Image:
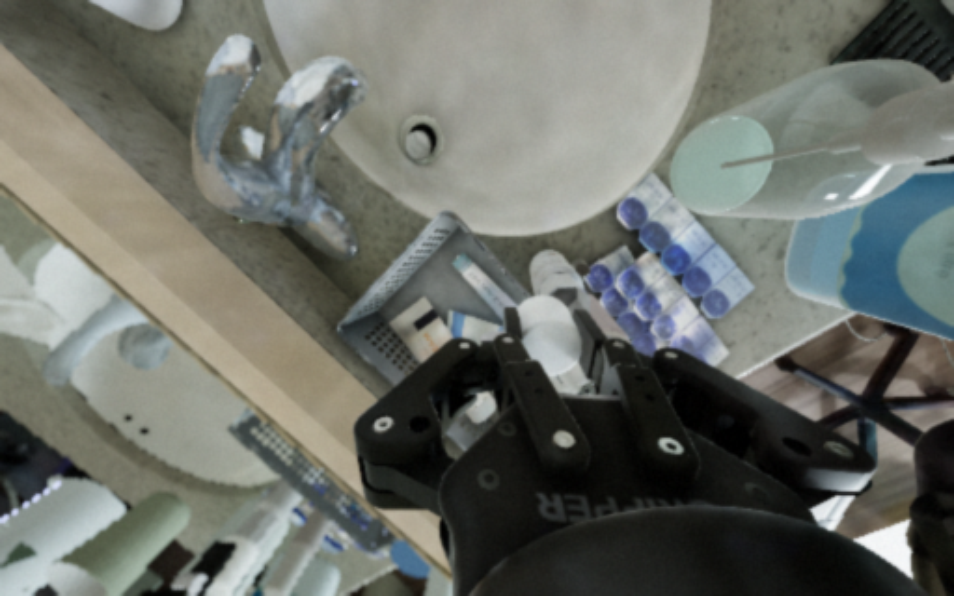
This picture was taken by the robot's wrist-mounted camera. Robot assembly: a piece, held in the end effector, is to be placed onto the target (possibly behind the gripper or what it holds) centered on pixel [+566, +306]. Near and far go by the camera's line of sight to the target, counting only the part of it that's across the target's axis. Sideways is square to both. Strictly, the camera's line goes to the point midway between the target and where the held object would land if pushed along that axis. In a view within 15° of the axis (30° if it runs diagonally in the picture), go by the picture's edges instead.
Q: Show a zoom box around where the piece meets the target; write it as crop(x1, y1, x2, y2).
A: crop(450, 200, 640, 390)
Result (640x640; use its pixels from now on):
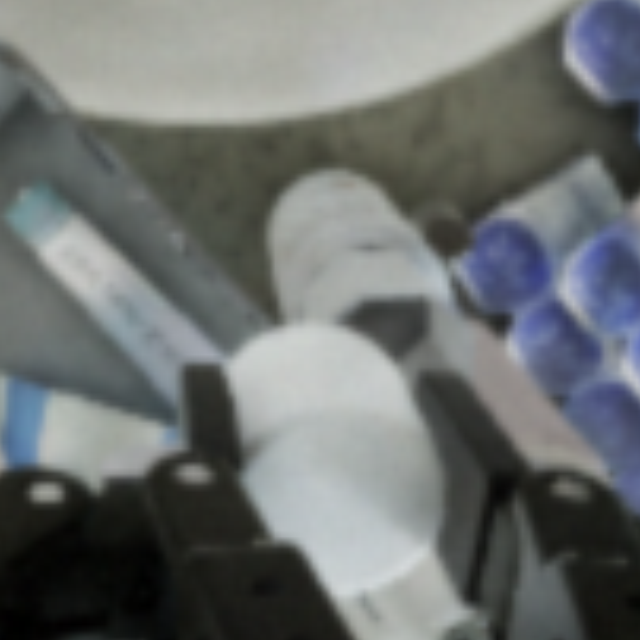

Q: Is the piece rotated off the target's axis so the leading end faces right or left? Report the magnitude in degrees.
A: Left, 1 degree

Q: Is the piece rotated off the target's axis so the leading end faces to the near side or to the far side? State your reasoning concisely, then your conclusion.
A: If it were straight, the piece would be seen about 22° from end-on
It's seen about 26° from end-on
Its back end leans 26 - 22 = 4° to the far side, so its leading end points to the near side
Answer: Near side

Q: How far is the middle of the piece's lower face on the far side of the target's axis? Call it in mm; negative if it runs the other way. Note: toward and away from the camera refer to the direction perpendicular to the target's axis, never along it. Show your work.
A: Leading end at (306,408), target at (394,361)
Gap along the axis ≈ 4.3 mm
Pushed straight on, it lands at (304,400)
Its miss has a component of 9.2 px to the far side
Scale that way ≈ 5.17 px/mm
Offset = 9.2 / 5.17 = 1.8 mm
Answer: 1.8
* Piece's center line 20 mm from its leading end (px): (322,461)
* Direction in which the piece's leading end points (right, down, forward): [0.07, -0.36, 0.93]
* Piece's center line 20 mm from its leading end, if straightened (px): (316,454)
